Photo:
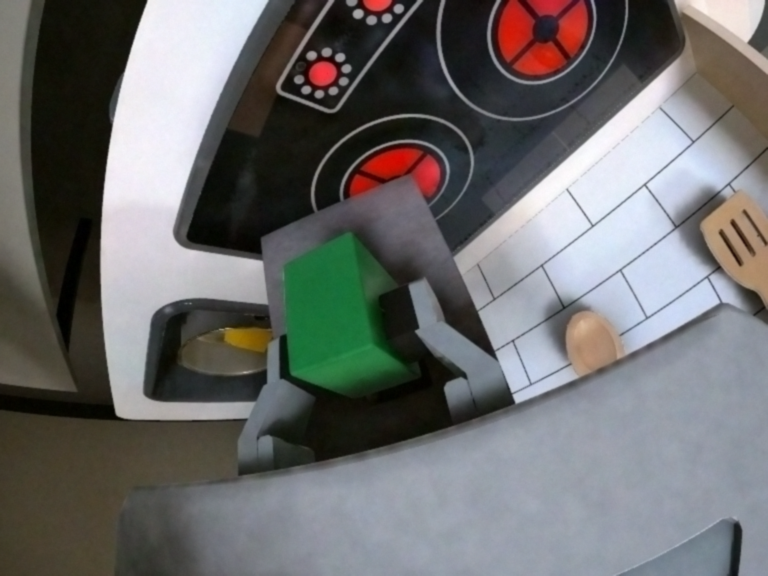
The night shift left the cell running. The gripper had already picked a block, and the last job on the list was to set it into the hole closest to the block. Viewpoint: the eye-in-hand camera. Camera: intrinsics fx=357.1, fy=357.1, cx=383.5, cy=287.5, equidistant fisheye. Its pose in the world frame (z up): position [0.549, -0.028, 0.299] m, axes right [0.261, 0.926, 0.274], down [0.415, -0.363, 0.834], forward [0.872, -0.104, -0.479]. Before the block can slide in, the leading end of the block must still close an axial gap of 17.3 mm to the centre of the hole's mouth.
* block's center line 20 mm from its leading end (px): [349, 320]
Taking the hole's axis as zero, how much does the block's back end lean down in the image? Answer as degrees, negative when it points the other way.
-2
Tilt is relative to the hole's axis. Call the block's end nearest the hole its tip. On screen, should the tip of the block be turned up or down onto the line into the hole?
up
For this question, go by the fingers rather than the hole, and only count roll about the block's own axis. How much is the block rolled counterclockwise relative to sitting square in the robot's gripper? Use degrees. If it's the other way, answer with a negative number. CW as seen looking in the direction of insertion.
-1
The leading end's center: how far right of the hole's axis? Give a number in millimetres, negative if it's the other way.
1
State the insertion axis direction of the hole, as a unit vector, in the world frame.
[1.00, -0.01, 0.00]
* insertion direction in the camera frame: [0.26, 0.42, 0.87]
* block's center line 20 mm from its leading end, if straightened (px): [359, 321]
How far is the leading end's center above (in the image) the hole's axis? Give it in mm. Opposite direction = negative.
0
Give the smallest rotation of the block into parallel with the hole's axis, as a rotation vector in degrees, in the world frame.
[0, 5, -9]
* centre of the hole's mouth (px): [387, 352]
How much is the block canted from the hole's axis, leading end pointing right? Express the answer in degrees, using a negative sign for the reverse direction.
10
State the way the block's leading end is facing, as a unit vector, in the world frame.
[0.99, 0.14, 0.08]
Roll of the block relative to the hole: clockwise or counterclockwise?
clockwise
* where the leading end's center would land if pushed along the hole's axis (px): [388, 352]
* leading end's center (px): [377, 340]
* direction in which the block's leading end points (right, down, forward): [0.41, 0.43, 0.80]
